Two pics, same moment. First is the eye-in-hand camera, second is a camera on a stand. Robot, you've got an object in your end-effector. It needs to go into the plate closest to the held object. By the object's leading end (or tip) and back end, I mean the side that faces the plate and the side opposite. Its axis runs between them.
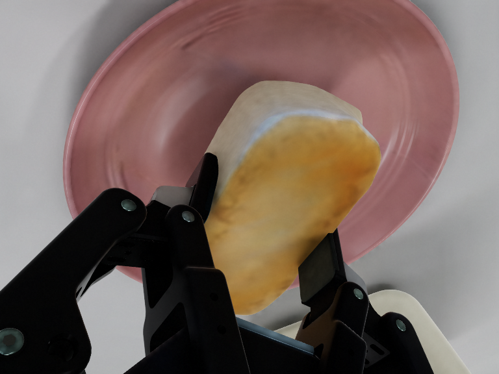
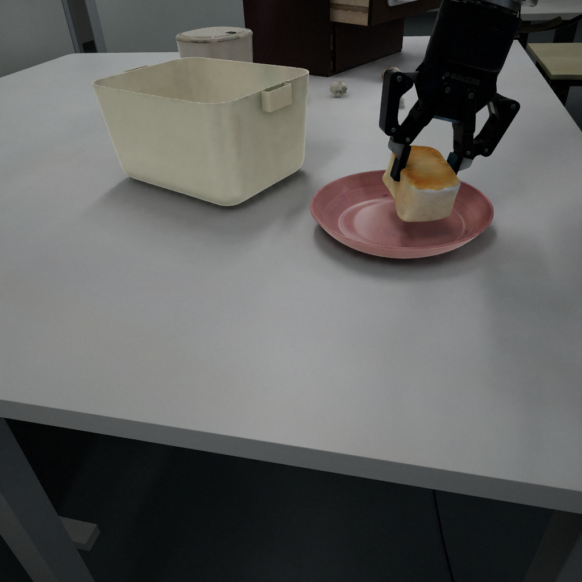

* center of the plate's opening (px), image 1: (276, 184)
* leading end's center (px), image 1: (252, 182)
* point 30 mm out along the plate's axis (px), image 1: (294, 226)
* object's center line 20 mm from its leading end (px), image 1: (262, 207)
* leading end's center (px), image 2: (415, 196)
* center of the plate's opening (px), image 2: (399, 203)
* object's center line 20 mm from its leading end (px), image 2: (418, 180)
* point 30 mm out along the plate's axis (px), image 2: (401, 177)
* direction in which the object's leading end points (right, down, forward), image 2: [-0.02, 0.77, 0.64]
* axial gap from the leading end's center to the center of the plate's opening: 6.6 mm
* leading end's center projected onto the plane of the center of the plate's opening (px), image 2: (414, 202)
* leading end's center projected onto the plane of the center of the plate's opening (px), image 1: (248, 173)

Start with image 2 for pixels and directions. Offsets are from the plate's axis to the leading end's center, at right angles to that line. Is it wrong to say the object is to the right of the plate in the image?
No

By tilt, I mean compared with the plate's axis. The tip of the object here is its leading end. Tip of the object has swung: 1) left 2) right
1

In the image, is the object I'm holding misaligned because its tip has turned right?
No

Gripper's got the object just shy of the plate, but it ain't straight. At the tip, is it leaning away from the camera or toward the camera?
Away

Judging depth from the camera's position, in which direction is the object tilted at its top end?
Toward the camera's position

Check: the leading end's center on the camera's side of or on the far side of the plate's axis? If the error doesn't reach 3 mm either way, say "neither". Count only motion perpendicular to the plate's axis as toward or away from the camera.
far side

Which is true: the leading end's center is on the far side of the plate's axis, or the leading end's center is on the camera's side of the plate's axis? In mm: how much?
4.2 mm to the far side
